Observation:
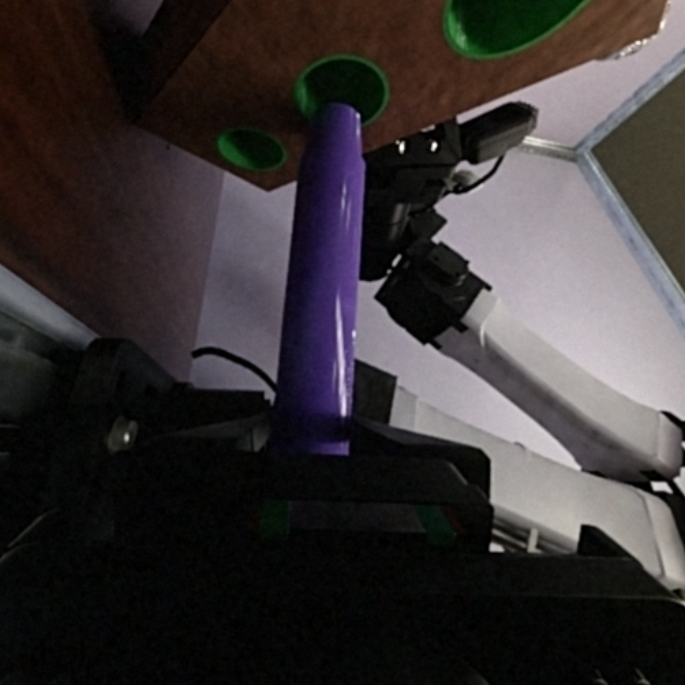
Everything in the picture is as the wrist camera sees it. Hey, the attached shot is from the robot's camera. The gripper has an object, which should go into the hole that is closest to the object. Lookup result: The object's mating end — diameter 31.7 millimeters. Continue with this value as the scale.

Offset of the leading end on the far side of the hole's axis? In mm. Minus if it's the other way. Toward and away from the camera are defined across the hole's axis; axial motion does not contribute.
11.9
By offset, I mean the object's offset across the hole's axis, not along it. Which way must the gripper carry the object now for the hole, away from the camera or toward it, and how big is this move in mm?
Toward the camera, 11.9 mm.
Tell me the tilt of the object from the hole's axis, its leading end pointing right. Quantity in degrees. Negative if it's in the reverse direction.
1
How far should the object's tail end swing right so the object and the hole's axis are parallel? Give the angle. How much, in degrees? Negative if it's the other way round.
1
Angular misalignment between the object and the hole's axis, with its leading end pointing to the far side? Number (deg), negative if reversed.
0
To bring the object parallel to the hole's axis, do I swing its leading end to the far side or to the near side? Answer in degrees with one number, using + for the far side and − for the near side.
0
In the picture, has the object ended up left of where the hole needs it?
Yes
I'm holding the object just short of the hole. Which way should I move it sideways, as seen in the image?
Right.
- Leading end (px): [335, 120]
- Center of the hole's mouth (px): [340, 99]
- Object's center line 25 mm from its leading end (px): [331, 170]
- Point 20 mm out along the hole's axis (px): [338, 142]
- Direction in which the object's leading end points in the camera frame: [0.08, -0.99, 0.07]
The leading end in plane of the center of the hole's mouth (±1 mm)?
Yes
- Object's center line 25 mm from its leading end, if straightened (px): [332, 170]
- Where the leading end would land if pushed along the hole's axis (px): [335, 118]
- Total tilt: 1 deg
